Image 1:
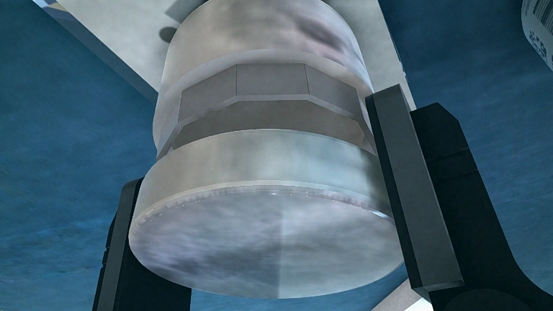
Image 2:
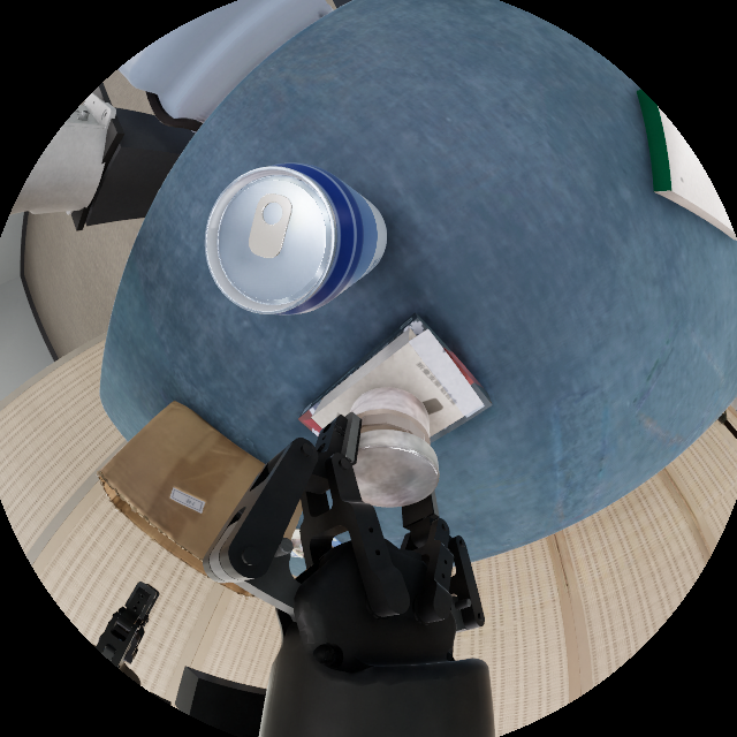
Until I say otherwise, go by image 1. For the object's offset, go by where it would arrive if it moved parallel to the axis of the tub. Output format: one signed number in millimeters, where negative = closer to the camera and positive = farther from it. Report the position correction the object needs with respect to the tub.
-3.2

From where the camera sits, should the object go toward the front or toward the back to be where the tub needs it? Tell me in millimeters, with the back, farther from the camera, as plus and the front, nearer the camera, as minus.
-3.2 mm

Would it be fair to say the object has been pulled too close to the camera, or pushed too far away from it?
pushed

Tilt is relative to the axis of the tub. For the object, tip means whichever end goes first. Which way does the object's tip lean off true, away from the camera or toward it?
Toward

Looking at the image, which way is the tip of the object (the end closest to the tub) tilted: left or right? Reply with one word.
right

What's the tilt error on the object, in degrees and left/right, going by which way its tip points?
4° right
